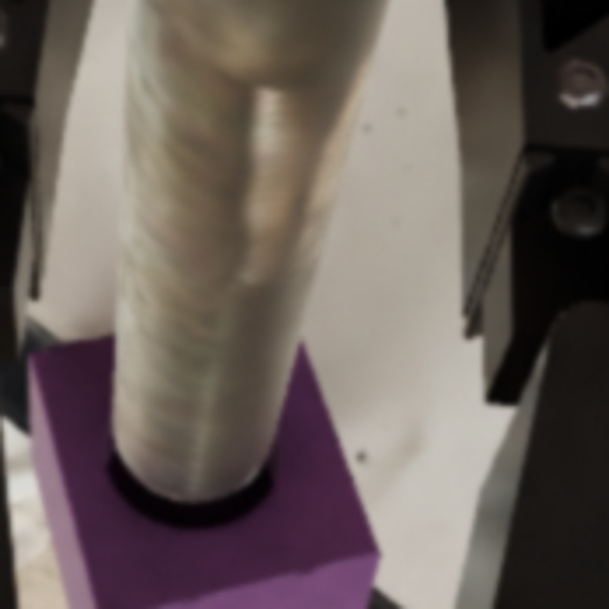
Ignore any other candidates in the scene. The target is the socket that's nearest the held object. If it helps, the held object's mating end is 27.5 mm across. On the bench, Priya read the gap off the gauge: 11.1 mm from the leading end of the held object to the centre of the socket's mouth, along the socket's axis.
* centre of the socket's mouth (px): (193, 446)
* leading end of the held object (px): (194, 423)
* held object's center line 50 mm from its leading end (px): (209, 317)
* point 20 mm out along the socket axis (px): (199, 387)
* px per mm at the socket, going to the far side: 5.1
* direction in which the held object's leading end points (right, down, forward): [-0.07, 0.49, 0.87]
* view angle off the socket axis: 29°
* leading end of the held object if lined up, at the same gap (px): (196, 414)
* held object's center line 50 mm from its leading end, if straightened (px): (211, 258)
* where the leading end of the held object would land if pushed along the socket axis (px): (190, 455)

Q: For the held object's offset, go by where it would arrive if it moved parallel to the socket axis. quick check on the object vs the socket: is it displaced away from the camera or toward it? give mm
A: toward the camera, 1.9 mm

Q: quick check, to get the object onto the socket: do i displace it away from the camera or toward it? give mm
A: away from the camera, 1.9 mm

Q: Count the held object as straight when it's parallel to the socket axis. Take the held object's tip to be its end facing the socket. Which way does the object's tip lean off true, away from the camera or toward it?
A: Away

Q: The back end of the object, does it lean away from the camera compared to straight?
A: No
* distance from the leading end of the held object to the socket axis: 1.9 mm
